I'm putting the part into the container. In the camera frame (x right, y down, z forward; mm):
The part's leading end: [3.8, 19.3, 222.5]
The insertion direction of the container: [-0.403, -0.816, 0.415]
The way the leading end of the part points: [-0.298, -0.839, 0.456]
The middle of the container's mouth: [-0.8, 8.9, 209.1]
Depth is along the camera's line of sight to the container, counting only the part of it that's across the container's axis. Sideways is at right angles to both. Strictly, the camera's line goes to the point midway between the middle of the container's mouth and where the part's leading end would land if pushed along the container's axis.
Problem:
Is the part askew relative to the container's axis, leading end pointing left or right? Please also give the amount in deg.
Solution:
right, 6.1 degrees
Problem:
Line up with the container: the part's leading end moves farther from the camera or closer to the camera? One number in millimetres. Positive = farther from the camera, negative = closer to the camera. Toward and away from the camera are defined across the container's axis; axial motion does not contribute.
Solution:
-16.9
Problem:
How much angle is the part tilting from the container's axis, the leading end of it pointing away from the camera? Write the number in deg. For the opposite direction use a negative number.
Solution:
2.6
